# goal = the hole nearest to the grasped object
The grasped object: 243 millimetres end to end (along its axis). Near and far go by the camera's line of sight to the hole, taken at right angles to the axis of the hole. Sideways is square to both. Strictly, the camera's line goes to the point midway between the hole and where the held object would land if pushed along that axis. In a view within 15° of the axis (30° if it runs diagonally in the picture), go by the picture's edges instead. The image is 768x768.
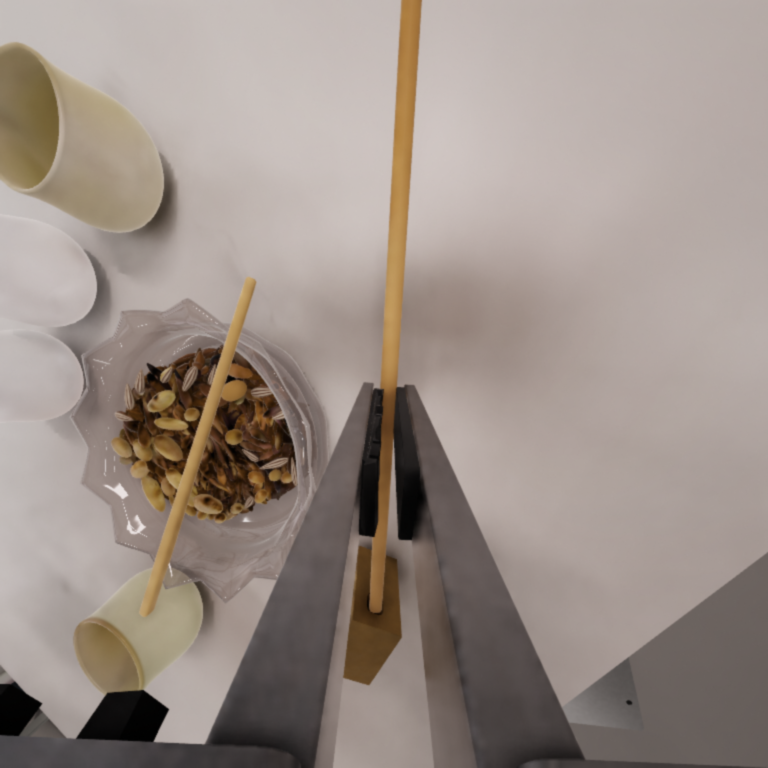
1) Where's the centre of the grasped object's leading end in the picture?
(375, 606)
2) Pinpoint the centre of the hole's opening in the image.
(375, 603)
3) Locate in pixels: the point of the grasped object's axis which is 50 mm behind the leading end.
(379, 540)
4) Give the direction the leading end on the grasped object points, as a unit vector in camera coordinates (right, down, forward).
[-0.05, 0.94, 0.34]
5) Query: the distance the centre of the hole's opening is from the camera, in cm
18.8 cm
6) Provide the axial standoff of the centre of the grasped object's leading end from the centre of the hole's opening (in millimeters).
2.0 mm
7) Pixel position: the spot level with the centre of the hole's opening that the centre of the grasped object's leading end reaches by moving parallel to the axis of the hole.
(374, 608)
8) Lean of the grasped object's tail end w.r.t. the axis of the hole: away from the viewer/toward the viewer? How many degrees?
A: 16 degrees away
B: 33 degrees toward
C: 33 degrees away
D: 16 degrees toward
D
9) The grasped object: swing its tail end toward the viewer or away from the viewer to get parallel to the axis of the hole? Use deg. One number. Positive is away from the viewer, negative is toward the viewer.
16
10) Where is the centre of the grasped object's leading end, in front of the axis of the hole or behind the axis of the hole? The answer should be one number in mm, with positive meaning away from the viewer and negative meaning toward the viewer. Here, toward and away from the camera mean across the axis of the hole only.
-2.7
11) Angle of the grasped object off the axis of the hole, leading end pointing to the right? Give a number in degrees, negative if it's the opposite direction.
16
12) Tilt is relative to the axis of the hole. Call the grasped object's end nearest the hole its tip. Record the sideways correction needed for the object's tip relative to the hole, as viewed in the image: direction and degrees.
Left, 16°
